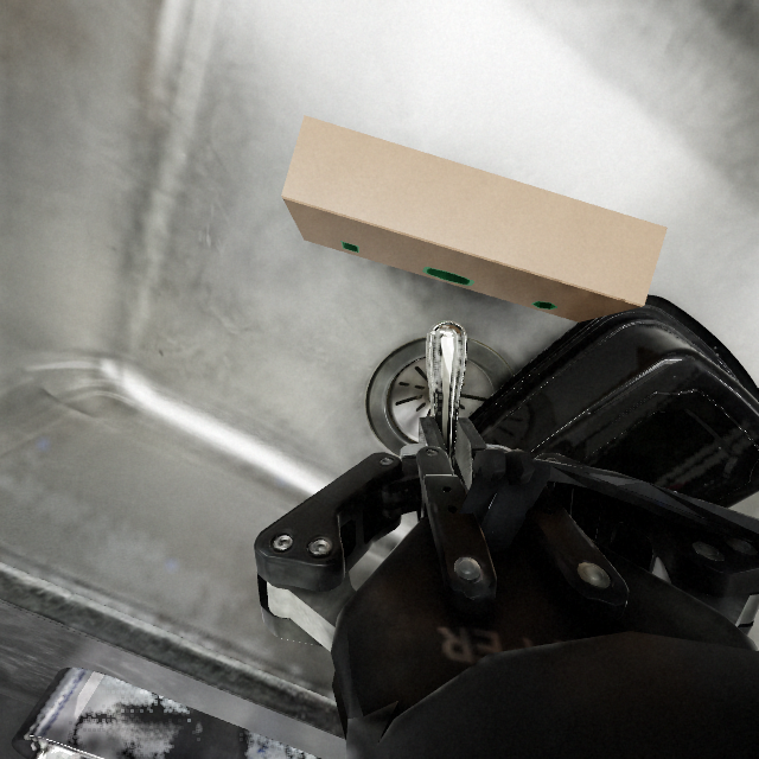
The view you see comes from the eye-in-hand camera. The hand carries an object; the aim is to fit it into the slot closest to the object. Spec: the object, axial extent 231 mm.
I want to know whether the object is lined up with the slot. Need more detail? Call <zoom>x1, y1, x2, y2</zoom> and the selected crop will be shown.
<zoom>330, 200, 590, 460</zoom>
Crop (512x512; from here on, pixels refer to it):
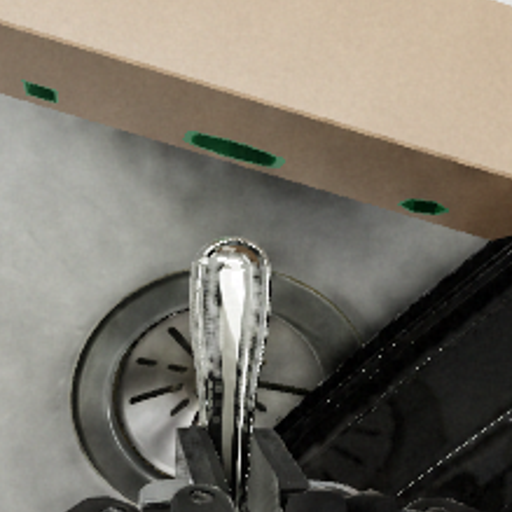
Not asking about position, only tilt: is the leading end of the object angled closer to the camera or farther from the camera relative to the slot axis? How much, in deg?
Closer, 8°
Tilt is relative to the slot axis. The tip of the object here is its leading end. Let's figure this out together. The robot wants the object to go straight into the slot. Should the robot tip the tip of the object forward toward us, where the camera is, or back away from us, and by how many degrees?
Back away from us, 8 degrees.
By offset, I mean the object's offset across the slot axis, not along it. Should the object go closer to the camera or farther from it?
Closer
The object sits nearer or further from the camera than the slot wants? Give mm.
Further, 4.1 mm.
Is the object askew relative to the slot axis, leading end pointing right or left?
Left
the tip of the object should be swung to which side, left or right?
right
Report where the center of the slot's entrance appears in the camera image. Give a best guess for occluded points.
(233, 150)
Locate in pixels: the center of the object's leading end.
(231, 236)
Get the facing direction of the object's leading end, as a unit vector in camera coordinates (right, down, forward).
[0.01, -0.99, -0.11]
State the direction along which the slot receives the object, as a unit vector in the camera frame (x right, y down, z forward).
[0.28, -0.96, -0.01]
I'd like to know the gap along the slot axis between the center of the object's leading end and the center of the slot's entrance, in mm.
20.0 mm
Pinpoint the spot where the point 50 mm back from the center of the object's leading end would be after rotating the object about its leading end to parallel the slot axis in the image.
(176, 423)
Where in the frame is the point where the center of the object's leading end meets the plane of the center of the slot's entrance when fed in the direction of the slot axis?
(253, 160)
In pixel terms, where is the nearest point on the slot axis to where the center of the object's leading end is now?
(211, 226)
